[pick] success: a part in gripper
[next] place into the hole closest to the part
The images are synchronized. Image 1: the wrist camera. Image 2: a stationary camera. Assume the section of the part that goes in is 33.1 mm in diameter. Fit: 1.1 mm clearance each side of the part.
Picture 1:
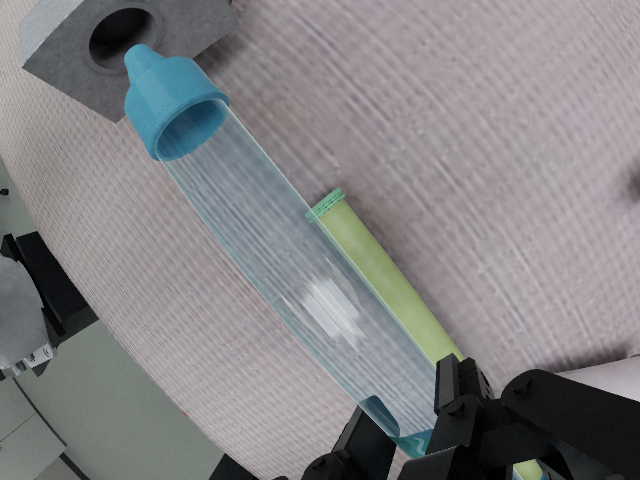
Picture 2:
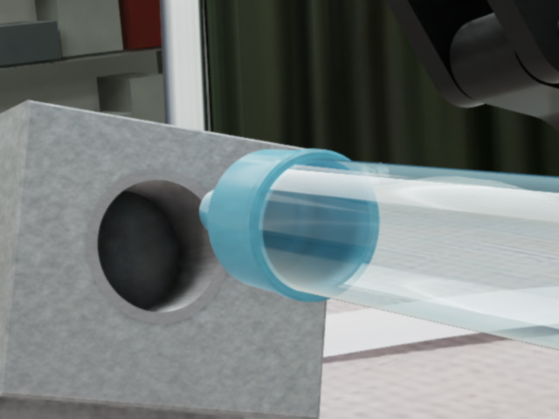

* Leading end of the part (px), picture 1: [135, 53]
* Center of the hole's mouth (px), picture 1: [123, 39]
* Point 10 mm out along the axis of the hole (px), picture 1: [128, 49]
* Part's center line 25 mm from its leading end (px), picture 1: [161, 89]
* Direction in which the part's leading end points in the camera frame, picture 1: [-0.63, -0.78, -0.03]
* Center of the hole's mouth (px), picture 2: [159, 245]
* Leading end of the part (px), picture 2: [217, 211]
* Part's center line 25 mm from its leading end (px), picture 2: [267, 218]
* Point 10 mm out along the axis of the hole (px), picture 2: [175, 242]
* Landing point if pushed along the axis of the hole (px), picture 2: [175, 220]
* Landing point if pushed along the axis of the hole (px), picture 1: [121, 26]
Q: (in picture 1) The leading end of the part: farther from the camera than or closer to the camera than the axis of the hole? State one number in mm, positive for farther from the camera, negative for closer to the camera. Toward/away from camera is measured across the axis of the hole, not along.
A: -8.0
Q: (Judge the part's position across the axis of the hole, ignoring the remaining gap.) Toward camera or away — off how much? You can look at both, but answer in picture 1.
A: 8.0 mm toward the camera.
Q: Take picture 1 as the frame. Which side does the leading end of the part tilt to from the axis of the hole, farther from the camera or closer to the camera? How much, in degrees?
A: 8° closer
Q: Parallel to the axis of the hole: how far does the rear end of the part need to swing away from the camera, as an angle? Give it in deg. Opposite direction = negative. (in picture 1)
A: -8
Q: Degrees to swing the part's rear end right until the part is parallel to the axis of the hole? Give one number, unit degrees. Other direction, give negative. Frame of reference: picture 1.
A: -6
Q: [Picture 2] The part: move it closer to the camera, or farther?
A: Closer
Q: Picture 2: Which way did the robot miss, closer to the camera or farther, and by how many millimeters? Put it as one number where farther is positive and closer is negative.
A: +5.9 mm
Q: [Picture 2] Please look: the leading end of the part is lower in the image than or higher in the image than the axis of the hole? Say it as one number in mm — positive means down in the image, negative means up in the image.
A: -5.7
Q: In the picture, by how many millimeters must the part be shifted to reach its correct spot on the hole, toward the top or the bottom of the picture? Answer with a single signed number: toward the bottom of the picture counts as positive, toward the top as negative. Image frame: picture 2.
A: +5.7 mm
